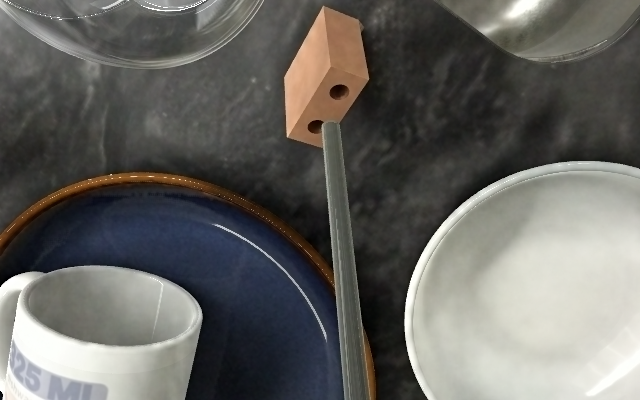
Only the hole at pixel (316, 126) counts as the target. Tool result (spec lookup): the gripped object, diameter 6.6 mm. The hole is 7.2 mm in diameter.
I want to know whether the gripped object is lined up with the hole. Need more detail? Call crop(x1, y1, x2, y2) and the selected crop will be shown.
crop(280, 70, 390, 180)
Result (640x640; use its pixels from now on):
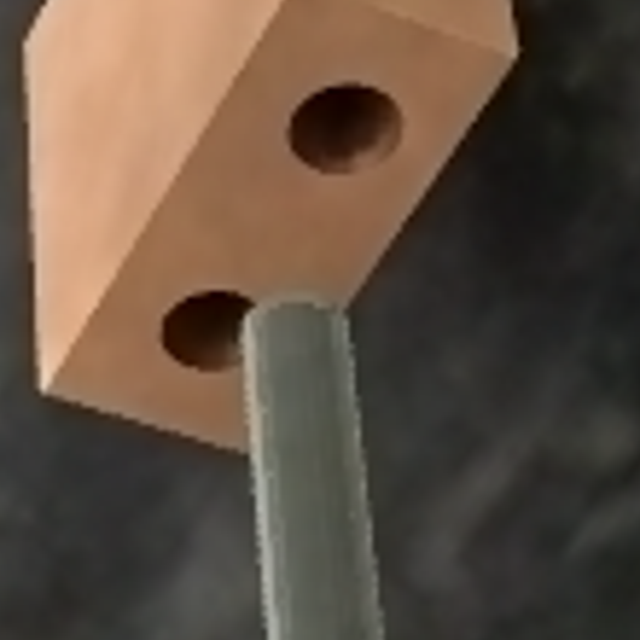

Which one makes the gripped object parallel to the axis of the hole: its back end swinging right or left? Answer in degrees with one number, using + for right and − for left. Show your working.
Leading end at (294, 329)
10 mm back along its center line: (306, 445)
If it were straight, that would be at (307, 445)
The difference has a component of 1.4 px left
At about 16.57 px/mm, that's 1.4 / 16.57 = 0.1 mm
Its back end leans asin(0.1 / 10) = 1° that way, so its leading end points right
Final answer: 1

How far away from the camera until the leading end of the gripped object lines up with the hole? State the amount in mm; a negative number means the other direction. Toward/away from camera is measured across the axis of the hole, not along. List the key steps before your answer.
Leading end at (294, 329), hole at (215, 331)
Gap along the axis ≈ 8.6 mm
Pushed straight in, it lands at (284, 235)
Its miss has a component of 88.4 px closer to the camera
Scale that way ≈ 11.38 px/mm
Offset = 88.4 / 11.38 = 7.8 mm
Final answer: 7.8
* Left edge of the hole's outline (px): (160, 337)
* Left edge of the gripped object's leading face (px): (241, 334)
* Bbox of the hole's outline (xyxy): [160, 290, 270, 371]
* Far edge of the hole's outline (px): (219, 370)
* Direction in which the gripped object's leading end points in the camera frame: [-0.06, -0.78, 0.63]
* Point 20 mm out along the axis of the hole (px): (235, 556)
